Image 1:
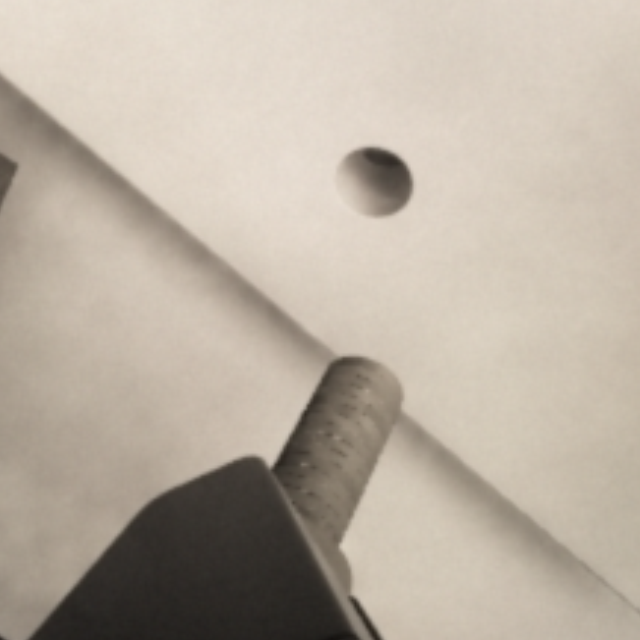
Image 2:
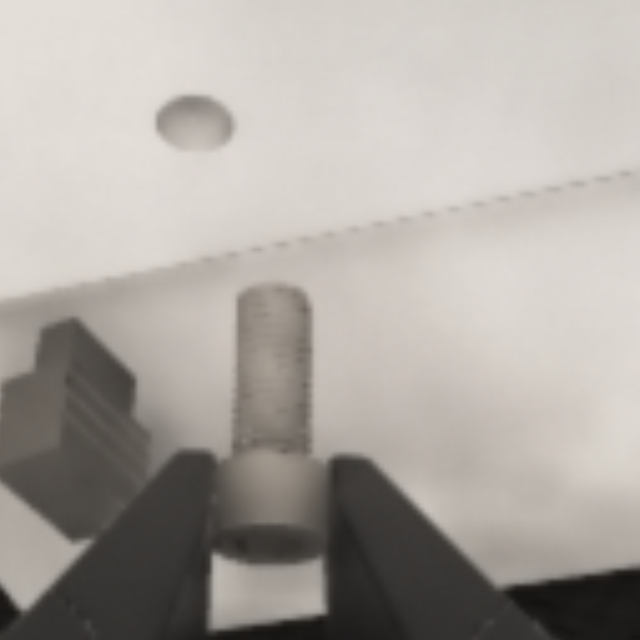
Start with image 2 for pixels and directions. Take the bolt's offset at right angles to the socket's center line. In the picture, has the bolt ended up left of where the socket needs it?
No
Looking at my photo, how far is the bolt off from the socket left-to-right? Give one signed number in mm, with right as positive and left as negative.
+9.9 mm
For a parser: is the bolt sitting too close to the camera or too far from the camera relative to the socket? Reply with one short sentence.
It is too far from the camera.
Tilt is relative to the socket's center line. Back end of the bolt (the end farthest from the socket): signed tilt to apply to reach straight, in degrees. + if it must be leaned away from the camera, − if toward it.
-13°
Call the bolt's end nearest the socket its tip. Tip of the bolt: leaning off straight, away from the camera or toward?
Toward
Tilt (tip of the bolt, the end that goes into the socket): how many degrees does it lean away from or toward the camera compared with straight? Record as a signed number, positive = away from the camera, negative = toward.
-13°
